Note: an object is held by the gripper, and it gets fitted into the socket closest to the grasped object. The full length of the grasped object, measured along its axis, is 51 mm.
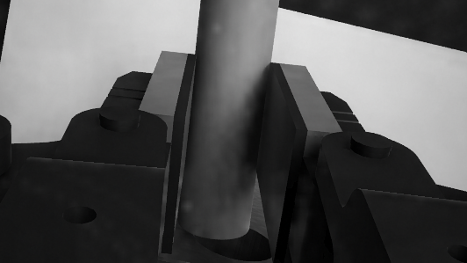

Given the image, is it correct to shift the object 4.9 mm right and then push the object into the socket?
No. Swing the object's tail end 6° right, pivoting on its leading end. Then make that move, and guide it straight in.
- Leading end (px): (213, 226)
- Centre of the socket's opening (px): (233, 239)
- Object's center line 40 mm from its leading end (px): (235, 34)
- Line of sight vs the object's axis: 67°
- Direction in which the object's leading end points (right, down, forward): [-0.11, 0.97, 0.20]
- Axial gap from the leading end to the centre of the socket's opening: 1.6 mm
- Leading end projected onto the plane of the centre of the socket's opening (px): (211, 233)
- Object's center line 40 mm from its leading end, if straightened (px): (258, 38)
